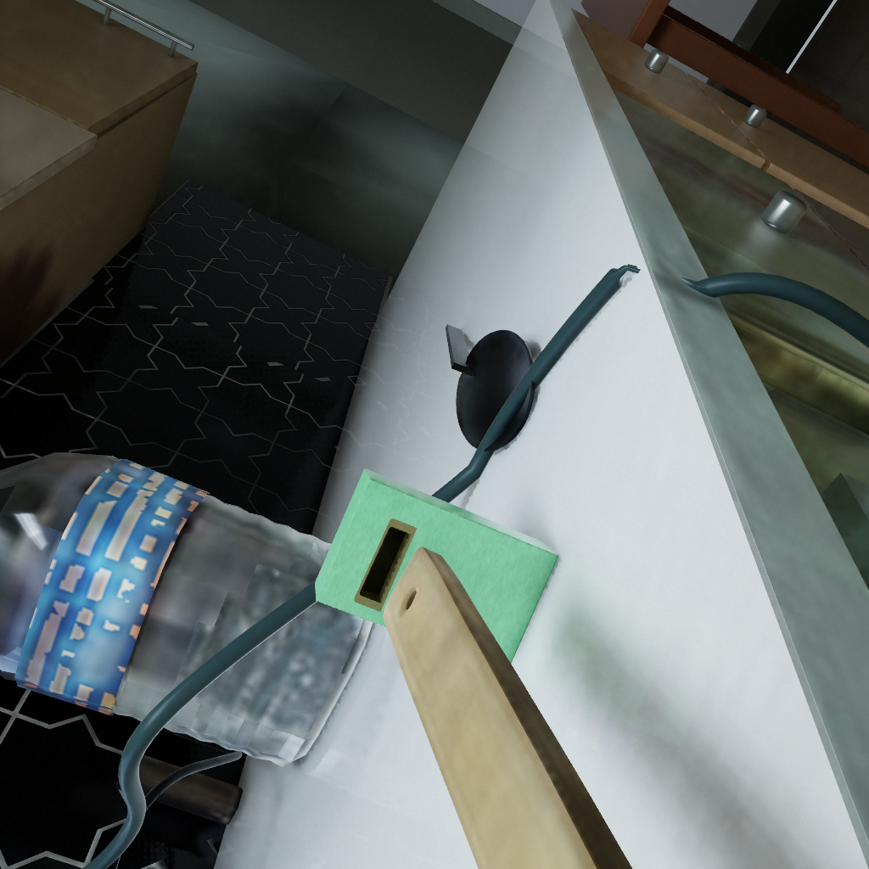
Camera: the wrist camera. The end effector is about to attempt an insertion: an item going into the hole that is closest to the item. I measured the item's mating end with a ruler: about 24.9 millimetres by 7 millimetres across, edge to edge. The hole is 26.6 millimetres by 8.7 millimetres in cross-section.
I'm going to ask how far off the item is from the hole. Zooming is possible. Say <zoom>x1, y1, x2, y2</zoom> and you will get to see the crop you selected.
<zoom>210, 430, 490, 710</zoom>
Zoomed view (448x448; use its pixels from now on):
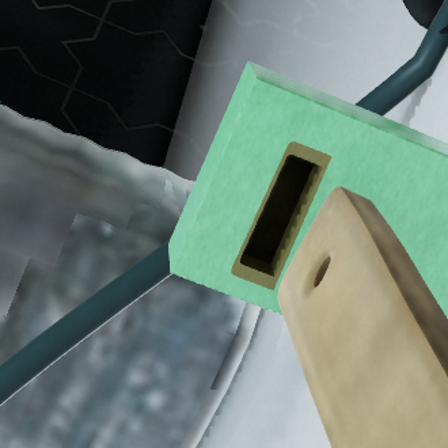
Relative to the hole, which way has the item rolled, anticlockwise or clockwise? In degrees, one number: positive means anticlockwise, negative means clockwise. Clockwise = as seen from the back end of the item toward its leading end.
-4.0
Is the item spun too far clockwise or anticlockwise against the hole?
clockwise
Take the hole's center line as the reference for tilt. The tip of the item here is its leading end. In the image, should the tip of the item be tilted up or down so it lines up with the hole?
down
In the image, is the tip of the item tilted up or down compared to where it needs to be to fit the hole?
up
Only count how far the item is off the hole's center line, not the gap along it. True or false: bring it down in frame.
True
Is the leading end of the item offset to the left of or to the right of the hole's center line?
right
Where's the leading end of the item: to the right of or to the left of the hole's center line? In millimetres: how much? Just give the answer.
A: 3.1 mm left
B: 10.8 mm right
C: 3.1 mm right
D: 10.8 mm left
C
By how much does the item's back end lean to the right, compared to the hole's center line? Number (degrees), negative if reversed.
1.1
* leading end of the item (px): [318, 242]
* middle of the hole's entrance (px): [280, 215]
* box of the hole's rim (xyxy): [238, 152, 322, 277]
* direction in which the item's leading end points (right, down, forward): [-0.17, -0.13, 0.98]
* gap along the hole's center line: 43.3 mm
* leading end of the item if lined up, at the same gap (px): [302, 271]
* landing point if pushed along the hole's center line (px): [294, 190]
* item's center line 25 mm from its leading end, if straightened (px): [336, 281]
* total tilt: 2.0°
